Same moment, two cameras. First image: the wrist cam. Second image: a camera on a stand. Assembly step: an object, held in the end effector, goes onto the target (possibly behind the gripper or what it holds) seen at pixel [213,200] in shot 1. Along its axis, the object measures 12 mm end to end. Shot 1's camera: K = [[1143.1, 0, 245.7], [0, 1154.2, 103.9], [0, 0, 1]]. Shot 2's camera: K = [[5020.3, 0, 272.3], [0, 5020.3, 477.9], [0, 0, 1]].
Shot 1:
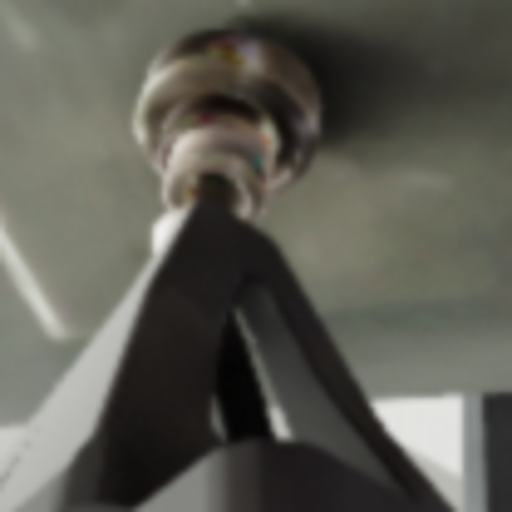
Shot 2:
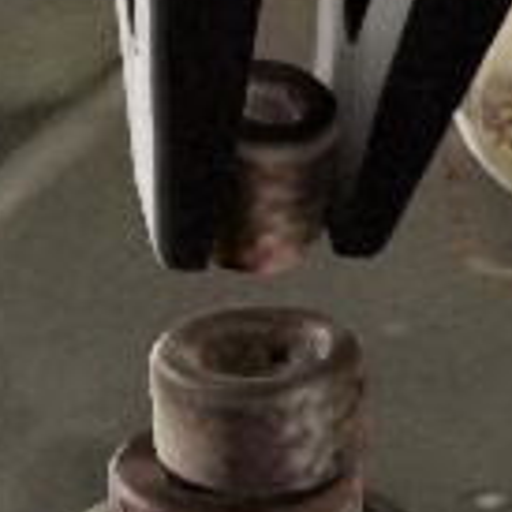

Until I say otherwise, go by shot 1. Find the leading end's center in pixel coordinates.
(190, 228)
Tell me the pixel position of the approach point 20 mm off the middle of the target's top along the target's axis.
(191, 300)
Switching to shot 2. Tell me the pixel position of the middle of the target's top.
(256, 343)
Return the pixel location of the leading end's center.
(246, 232)
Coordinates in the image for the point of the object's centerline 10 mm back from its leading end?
(264, 125)
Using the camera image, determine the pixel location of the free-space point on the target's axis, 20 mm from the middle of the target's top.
(244, 96)
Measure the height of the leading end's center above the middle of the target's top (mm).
7.9 mm
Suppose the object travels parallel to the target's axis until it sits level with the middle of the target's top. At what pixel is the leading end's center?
(251, 328)
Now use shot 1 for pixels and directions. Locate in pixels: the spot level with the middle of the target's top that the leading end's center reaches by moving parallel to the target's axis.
(199, 190)
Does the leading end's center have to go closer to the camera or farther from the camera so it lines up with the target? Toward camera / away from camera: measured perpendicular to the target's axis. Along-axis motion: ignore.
Farther
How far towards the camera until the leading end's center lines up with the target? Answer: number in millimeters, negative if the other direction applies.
-1.4
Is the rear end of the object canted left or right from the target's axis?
Right
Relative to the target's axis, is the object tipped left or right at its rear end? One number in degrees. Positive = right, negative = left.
17
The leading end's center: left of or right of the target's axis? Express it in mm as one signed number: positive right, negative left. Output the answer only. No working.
-2.4
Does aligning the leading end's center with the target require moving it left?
No
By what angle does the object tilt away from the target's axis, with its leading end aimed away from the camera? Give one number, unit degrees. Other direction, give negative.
0
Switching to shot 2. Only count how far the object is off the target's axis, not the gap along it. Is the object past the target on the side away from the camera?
Yes
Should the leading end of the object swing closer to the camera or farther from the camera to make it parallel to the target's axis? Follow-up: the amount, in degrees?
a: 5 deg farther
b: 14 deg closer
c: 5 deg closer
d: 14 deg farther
b
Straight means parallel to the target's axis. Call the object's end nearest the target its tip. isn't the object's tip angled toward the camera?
no
